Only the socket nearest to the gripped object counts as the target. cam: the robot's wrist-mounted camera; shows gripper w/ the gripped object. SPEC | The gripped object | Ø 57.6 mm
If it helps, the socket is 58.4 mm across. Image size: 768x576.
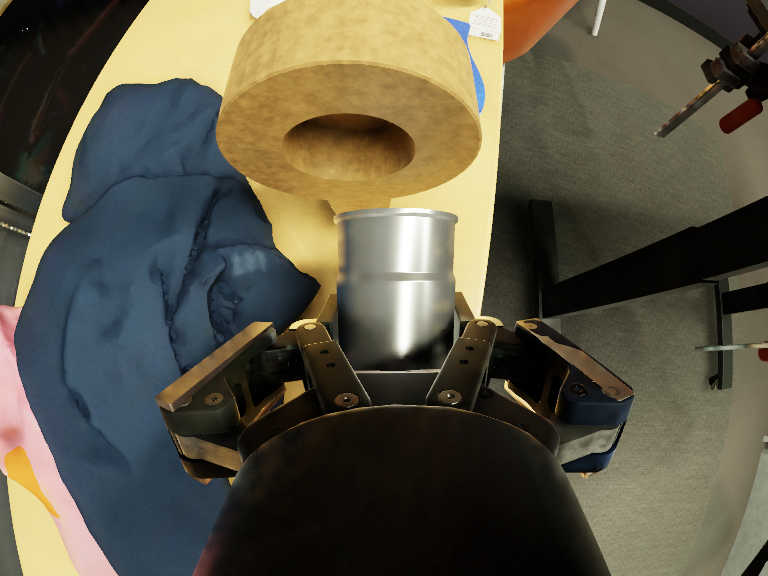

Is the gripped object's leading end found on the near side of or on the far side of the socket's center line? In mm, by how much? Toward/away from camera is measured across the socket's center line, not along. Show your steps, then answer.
Leading end at (395, 218), socket at (348, 152)
Gap along the axis ≈ 23.2 mm
Pushed straight in, it lands at (395, 173)
Its miss has a component of 21.1 px to the far side
Scale that way ≈ 1.02 px/mm
Offset = 21.1 / 1.02 = 20.7 mm
Final answer: Far side, 20.7 mm

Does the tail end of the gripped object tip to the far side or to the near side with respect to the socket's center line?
Far side

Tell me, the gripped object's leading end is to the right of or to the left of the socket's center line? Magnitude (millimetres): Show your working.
Leading end at (395, 218), socket at (348, 152)
Gap along the axis ≈ 23.2 mm
Pushed straight in, it lands at (395, 173)
Its miss has a component of 47.4 px right
Scale that way ≈ 2.18 px/mm
Offset = 47.4 / 2.18 = 21.7 mm
Final answer: Right, 21.7 mm
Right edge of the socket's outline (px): (415, 153)
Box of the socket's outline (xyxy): [280, 113, 415, 180]
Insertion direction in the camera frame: [0.00, -0.99, 0.16]
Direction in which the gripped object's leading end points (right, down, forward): [0.00, -1.00, -0.05]
